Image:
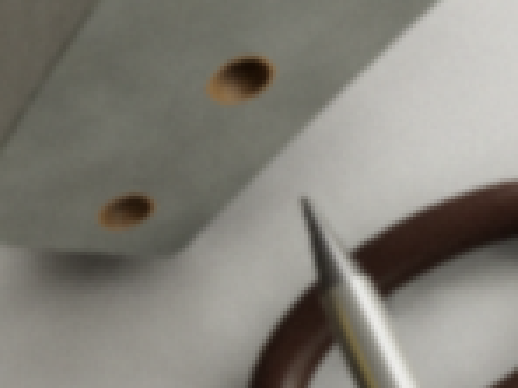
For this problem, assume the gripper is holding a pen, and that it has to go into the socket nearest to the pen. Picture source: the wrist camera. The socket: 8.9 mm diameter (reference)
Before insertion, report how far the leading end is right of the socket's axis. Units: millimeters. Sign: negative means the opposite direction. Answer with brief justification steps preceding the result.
Leading end at (304, 195), socket at (241, 80)
Gap along the axis ≈ 21.4 mm
Pushed straight in, it lands at (253, 75)
Its miss has a component of 13.2 px right
Scale that way ≈ 6.99 px/mm
Offset = 13.2 / 6.99 = 1.9 mm
Answer: 1.9

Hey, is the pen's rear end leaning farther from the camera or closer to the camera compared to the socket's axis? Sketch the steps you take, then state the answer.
If it were straight, the pen would be seen about 61° from end-on
It's seen about 66° from end-on
Its rear end leans 66 - 61 = 5° farther from the camera, so its leading end points closer to the camera
Answer: farther

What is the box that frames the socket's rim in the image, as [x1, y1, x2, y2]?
[211, 58, 271, 101]

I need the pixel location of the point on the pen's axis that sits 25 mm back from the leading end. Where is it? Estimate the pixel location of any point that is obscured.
(381, 368)

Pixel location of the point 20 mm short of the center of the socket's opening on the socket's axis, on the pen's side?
(287, 192)

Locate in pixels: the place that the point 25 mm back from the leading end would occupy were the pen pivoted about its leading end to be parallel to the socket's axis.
(378, 365)

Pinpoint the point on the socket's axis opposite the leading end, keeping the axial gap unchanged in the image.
(290, 200)
